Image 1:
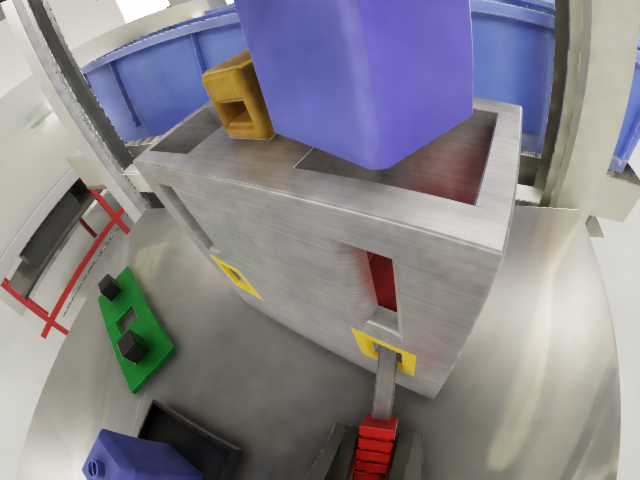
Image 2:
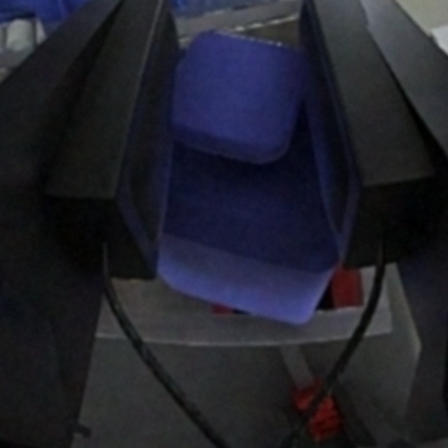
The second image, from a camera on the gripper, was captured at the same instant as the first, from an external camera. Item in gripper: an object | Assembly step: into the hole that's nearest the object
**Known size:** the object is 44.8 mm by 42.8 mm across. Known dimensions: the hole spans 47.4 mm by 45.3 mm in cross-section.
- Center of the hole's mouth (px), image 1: [405, 133]
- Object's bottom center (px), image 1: [371, 118]
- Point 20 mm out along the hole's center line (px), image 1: [396, 65]
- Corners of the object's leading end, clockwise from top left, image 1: [270, 132], [367, 89], [477, 113], [379, 175]
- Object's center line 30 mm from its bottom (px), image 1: [354, 14]
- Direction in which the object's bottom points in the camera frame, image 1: [0.21, 0.70, 0.68]
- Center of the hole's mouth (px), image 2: [284, 247]
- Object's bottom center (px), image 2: [254, 248]
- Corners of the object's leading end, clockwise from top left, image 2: [210, 175], [336, 205], [308, 327], [165, 287]
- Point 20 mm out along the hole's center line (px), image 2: [285, 233]
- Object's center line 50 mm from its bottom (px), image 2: [246, 182]
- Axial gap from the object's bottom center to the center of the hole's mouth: 4 mm
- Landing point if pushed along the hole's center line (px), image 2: [255, 250]
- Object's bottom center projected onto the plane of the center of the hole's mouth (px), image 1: [374, 131]

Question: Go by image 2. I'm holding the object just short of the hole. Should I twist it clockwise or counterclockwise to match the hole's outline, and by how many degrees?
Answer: Counterclockwise, 17 degrees.

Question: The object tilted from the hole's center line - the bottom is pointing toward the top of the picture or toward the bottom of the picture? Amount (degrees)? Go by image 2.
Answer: Down, 5 deg

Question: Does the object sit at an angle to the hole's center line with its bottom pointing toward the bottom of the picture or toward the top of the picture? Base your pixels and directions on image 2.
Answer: Down

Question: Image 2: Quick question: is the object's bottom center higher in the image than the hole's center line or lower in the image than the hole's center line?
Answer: Lower

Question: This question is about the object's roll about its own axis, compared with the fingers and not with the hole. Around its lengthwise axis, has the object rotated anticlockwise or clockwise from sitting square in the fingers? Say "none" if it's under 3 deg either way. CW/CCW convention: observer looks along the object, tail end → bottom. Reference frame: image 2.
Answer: Clockwise
